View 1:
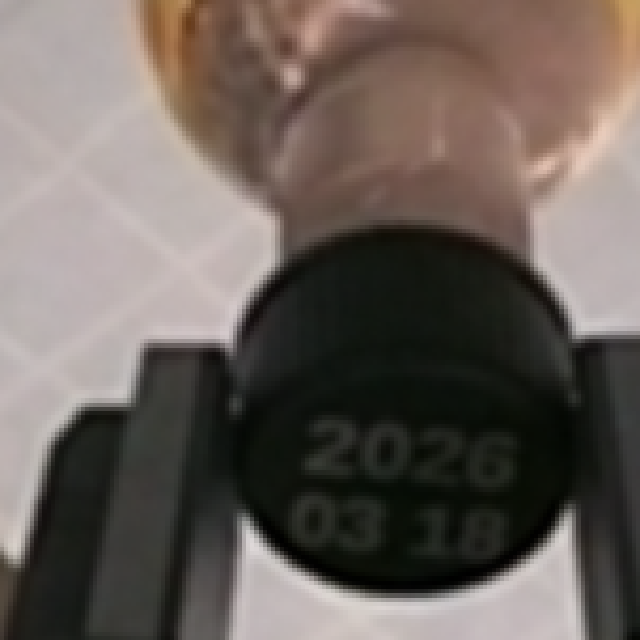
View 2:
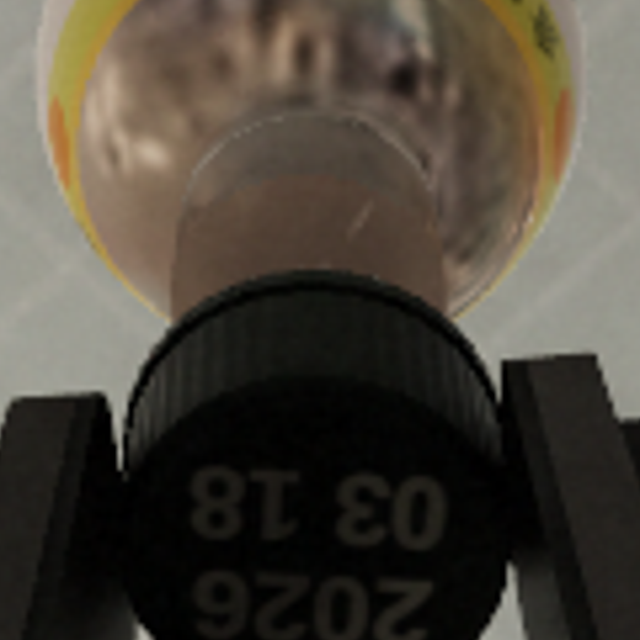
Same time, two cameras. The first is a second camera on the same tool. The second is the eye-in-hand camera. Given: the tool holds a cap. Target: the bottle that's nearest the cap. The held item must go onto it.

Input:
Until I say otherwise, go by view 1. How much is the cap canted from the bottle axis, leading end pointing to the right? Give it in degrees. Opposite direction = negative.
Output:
0
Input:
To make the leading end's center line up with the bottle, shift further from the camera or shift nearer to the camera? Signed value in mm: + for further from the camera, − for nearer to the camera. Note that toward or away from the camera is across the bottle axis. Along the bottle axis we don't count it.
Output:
+3
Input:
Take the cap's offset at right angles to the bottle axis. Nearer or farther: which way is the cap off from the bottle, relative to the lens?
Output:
Nearer
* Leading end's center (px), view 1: (404, 360)
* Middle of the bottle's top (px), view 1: (405, 261)
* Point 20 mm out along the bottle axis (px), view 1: (407, 398)
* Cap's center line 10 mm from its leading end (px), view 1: (404, 435)
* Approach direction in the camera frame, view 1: [0.05, -0.60, 0.79]
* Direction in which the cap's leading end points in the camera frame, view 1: [0.06, -0.60, 0.80]
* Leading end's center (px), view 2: (313, 438)
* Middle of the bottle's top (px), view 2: (307, 302)
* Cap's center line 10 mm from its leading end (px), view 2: (314, 507)
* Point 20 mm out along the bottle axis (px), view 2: (307, 412)
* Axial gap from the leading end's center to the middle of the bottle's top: 18 mm
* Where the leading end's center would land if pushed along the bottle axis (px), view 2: (313, 333)
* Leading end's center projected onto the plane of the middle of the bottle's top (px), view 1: (402, 235)
